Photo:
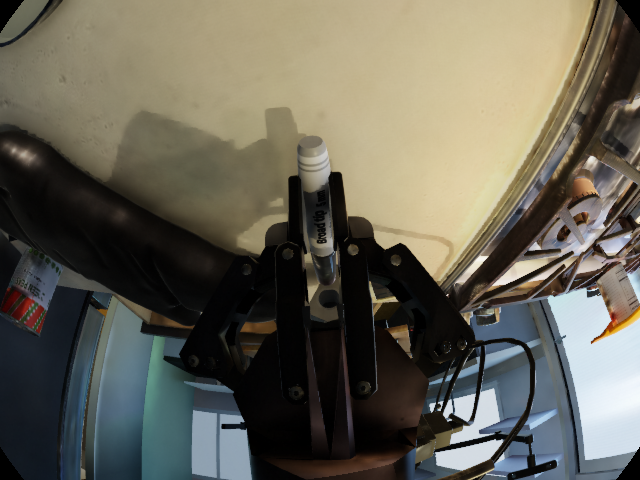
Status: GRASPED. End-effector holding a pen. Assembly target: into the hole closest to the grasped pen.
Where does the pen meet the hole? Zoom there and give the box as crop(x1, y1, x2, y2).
crop(250, 210, 370, 330)
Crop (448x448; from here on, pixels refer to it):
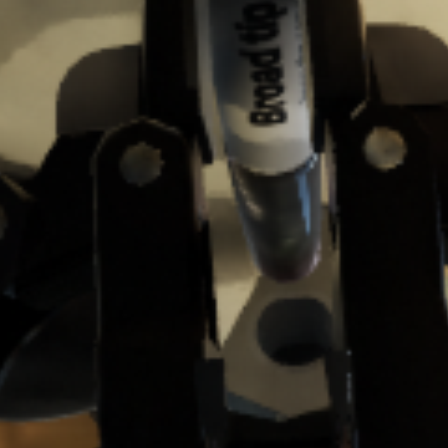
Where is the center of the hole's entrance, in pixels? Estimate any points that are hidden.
[295, 329]
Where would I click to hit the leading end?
[285, 254]
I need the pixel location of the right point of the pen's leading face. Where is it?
[318, 250]
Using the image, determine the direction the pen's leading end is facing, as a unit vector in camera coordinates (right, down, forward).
[0.07, 0.57, 0.82]
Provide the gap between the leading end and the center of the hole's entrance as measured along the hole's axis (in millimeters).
25.6
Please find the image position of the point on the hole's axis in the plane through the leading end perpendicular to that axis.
[289, 283]
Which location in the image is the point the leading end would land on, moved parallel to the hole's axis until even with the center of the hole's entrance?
[291, 302]
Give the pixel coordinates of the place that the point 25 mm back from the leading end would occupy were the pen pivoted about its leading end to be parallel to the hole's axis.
[278, 197]
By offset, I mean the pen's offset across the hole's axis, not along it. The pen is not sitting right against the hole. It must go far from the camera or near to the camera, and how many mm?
Near to the camera, by 7.8 mm.
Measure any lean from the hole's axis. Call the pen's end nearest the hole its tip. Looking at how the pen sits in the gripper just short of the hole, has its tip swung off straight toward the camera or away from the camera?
Its tip has swung 3° away from the camera.
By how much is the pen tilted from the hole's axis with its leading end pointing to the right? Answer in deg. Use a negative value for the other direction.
0
